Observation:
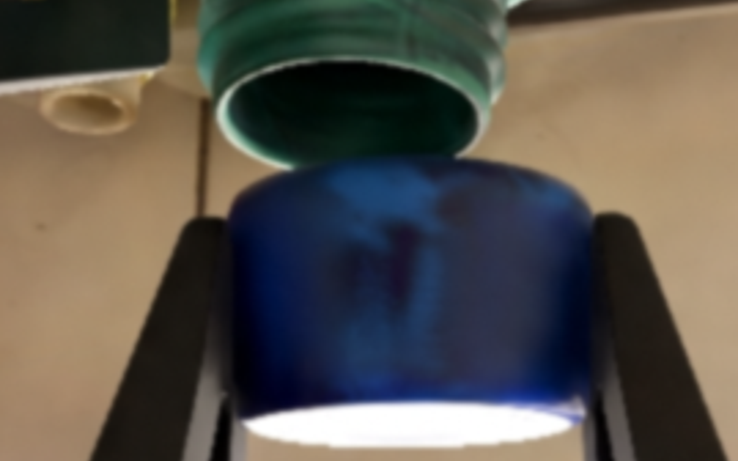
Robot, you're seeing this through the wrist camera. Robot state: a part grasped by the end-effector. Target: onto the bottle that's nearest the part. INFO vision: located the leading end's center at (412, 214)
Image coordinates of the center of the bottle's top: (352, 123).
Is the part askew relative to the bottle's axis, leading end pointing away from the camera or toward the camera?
Toward
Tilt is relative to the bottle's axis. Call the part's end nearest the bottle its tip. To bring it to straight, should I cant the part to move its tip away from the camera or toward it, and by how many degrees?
Tip away from the camera, 6°
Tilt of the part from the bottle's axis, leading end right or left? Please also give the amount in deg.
Left, 1°
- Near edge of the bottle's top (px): (350, 53)
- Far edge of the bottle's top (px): (354, 179)
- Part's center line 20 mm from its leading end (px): (412, 425)
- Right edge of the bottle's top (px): (491, 126)
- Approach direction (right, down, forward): [-0.02, -0.93, 0.37]
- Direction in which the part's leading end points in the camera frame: [-0.02, -0.96, 0.28]
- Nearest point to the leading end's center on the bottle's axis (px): (350, 216)
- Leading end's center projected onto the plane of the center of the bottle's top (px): (412, 121)
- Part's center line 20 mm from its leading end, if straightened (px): (411, 421)
